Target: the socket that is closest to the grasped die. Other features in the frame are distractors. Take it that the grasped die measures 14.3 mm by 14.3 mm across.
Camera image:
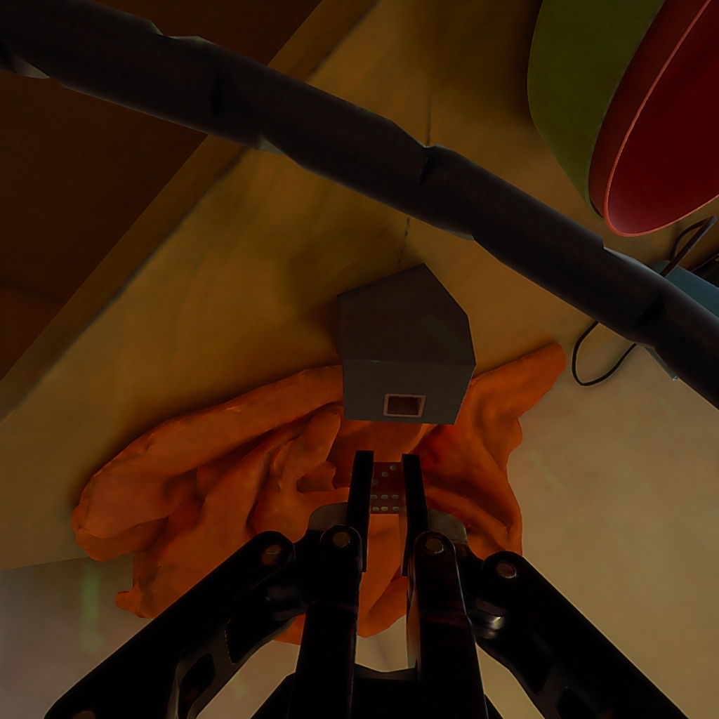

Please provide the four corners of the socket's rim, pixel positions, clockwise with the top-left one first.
[388, 395], [422, 397], [418, 415], [386, 413]
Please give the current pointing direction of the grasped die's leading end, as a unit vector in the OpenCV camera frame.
[0.06, -0.57, 0.82]
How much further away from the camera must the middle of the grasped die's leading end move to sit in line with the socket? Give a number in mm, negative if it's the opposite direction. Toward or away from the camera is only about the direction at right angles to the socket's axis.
3.0
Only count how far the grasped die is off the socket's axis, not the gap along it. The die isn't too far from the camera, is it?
No, it isn't.
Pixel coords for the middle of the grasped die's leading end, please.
[385, 473]
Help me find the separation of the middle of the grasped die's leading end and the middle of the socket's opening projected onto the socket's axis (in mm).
34.4 mm
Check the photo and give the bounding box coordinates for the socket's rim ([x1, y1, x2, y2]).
[386, 395, 422, 415]
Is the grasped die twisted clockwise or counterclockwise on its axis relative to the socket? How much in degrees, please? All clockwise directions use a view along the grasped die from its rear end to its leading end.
counterclockwise, 6°
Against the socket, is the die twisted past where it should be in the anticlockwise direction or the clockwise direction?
anticlockwise
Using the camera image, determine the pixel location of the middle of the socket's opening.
[403, 405]
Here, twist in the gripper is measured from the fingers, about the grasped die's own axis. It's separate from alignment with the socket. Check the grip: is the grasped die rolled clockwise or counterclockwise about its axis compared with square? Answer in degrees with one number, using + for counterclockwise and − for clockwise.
6
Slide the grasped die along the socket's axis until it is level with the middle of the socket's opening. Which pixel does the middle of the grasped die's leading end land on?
[385, 402]
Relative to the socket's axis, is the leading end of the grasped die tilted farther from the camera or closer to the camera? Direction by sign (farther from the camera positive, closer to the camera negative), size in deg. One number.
15
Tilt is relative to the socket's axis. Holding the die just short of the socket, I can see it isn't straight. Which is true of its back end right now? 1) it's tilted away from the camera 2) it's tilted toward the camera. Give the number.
2
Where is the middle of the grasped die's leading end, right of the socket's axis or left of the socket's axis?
left
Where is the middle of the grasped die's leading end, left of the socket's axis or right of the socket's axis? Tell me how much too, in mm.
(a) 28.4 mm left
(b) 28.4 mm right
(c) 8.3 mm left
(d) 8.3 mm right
c
